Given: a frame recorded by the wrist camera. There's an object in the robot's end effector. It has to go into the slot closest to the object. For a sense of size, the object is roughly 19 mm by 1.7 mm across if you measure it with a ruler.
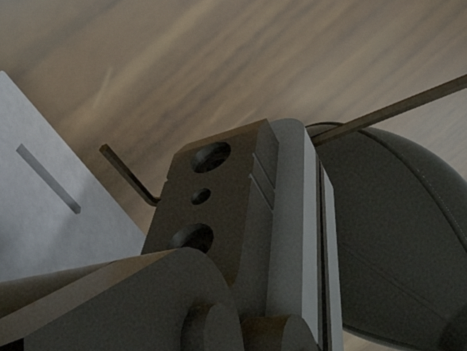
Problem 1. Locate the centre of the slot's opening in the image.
[51, 181]

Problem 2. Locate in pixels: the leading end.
[125, 181]

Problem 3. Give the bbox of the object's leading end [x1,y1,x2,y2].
[95, 148, 152, 211]

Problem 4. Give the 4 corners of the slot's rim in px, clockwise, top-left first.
[21, 143], [82, 208], [78, 217], [15, 150]

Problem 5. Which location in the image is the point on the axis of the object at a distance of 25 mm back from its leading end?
[251, 127]

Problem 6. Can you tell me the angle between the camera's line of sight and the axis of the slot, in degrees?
45.2

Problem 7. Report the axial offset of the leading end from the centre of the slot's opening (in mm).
18

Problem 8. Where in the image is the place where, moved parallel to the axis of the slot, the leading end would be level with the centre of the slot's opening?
[59, 202]

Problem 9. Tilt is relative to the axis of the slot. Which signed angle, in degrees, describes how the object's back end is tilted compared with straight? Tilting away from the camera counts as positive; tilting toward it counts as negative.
+10.2°

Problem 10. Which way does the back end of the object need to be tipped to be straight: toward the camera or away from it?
The back end needs to be tipped toward the camera.

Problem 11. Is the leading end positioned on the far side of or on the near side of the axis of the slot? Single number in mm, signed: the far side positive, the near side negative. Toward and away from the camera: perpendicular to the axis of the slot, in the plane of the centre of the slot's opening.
0

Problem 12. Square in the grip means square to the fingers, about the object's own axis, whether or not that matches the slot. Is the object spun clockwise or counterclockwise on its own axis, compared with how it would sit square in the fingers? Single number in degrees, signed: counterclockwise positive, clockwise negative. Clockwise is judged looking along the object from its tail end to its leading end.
10.0

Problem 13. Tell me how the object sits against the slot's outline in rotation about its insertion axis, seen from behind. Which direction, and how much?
Counterclockwise, 11.2 degrees

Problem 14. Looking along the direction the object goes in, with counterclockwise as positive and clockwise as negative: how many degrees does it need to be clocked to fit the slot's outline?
-11.2°

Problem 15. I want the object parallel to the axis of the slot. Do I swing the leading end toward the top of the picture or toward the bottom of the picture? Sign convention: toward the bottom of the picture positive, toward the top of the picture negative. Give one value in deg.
-5.1

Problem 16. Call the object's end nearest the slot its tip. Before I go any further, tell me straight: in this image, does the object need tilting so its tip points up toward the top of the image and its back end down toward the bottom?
Yes

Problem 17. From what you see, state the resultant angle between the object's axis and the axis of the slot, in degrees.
11.3
